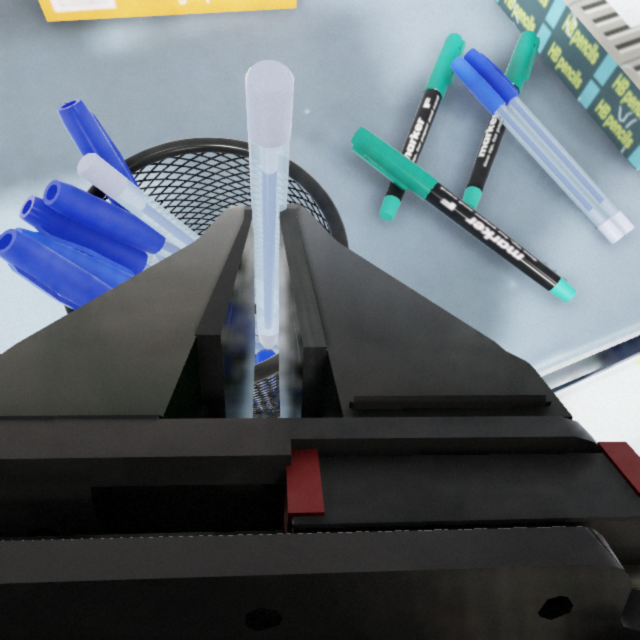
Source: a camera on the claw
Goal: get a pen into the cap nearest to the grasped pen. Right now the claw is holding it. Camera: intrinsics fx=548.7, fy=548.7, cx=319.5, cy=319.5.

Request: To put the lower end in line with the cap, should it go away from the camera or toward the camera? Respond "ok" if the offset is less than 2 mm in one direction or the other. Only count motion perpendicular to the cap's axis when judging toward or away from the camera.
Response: Away
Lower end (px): (268, 350)
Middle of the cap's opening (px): (266, 359)
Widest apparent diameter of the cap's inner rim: 19 px
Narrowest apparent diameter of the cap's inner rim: 18 px
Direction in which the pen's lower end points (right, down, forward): [-0.09, 0.38, 0.92]
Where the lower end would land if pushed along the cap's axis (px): (268, 366)
